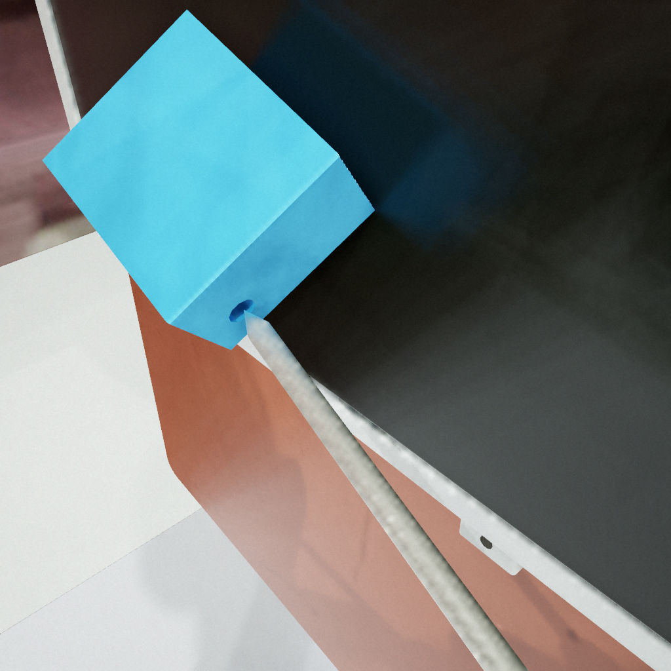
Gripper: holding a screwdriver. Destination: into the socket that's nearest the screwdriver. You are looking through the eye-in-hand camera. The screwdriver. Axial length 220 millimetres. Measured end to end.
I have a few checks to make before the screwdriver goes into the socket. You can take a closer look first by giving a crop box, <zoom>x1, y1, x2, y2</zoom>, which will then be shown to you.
<zoom>210, 280, 330, 400</zoom>
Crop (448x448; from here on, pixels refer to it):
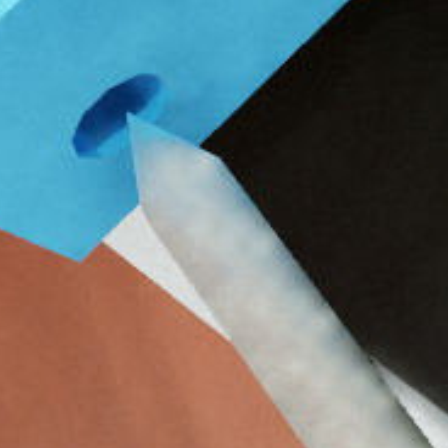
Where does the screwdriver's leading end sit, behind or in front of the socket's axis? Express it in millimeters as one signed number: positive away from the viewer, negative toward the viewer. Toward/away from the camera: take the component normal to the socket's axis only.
0
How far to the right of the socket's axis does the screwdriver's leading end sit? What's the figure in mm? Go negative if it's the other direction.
0
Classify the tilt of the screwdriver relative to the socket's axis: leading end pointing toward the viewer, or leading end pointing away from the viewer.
away
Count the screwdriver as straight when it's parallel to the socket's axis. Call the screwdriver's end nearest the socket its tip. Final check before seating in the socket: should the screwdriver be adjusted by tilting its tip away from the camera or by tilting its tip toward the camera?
It should be adjusted by tilting its tip 8° toward the camera.
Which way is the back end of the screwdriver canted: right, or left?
It's canted left.
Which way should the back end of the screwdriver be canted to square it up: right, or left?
It should be canted right.
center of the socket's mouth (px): (121, 116)
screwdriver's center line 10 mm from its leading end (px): (225, 247)
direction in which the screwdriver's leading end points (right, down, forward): [-0.54, -0.67, 0.50]
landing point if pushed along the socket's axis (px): (125, 110)
